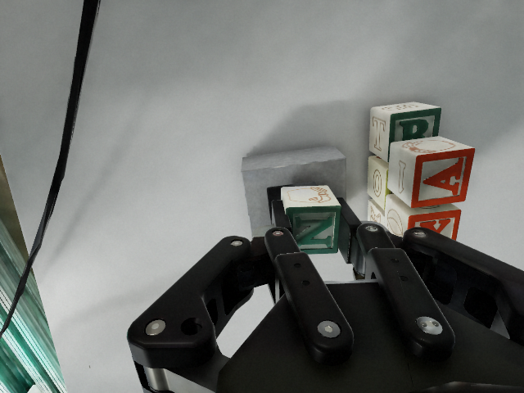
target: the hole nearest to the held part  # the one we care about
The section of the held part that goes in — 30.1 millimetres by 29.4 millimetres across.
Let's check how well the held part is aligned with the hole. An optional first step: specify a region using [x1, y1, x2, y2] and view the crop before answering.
[230, 130, 370, 270]
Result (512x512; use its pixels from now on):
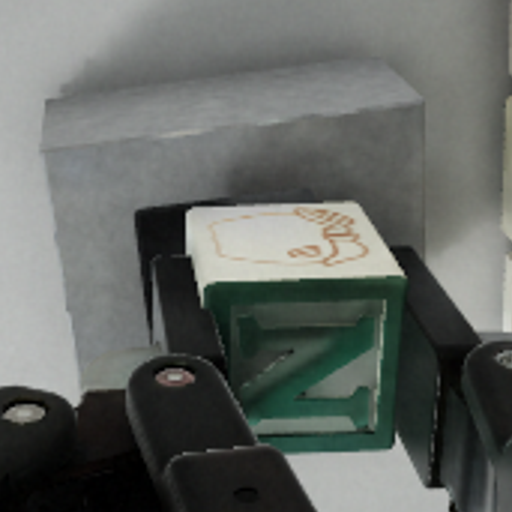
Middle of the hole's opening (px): [230, 280]
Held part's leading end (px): [270, 282]
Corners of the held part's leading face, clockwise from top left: [185, 205], [360, 199], [349, 354], [186, 360]
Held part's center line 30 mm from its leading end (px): [303, 371]
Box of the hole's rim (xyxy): [132, 186, 322, 368]
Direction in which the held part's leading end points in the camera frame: [-0.03, -0.40, 0.92]
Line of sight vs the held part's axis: 28°
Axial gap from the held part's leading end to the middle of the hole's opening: 5.3 mm
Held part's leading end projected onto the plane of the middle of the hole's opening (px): [265, 269]
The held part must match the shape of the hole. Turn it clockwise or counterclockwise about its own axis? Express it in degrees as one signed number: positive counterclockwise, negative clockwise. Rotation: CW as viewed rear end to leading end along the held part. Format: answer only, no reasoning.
5
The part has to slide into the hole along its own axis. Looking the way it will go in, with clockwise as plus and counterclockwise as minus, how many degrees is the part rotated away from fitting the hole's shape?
+5°
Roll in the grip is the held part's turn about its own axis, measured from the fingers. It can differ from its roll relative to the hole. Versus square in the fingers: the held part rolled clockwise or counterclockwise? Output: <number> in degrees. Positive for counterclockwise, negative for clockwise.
0
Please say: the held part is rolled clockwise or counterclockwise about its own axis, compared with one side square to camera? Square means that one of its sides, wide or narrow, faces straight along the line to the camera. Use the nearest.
Clockwise
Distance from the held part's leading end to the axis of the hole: 6.5 mm
